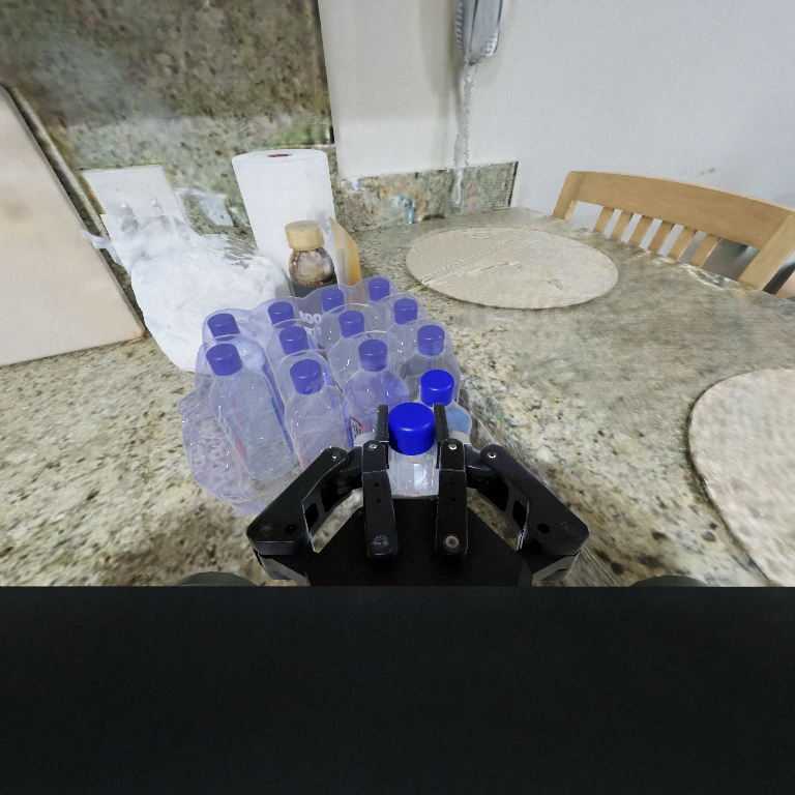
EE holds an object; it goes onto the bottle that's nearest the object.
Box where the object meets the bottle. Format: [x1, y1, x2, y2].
[360, 380, 470, 490]
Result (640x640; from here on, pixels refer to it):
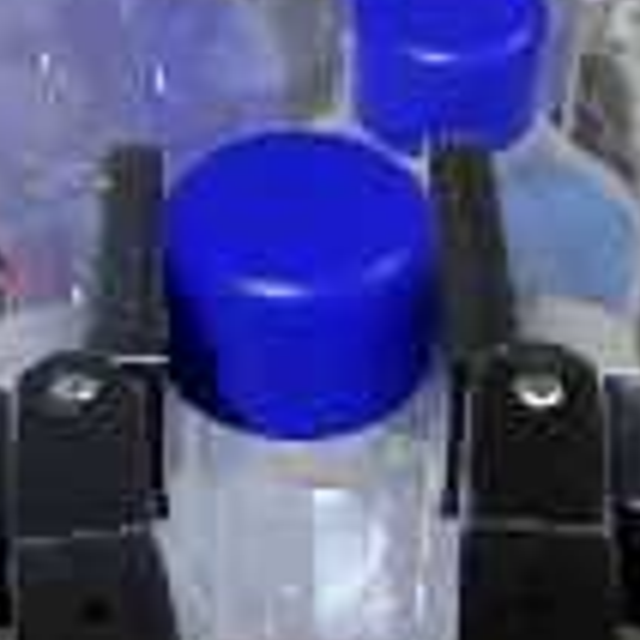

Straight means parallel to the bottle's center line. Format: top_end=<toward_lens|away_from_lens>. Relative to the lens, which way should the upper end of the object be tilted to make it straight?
top_end=toward_lens

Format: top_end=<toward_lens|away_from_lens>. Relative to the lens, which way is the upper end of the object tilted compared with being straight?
top_end=away_from_lens
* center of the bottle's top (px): (279,446)
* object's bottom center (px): (296,346)
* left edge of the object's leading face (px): (161,344)
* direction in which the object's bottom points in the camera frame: [0.01, 0.82, 0.57]
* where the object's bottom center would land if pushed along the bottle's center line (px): (294,446)
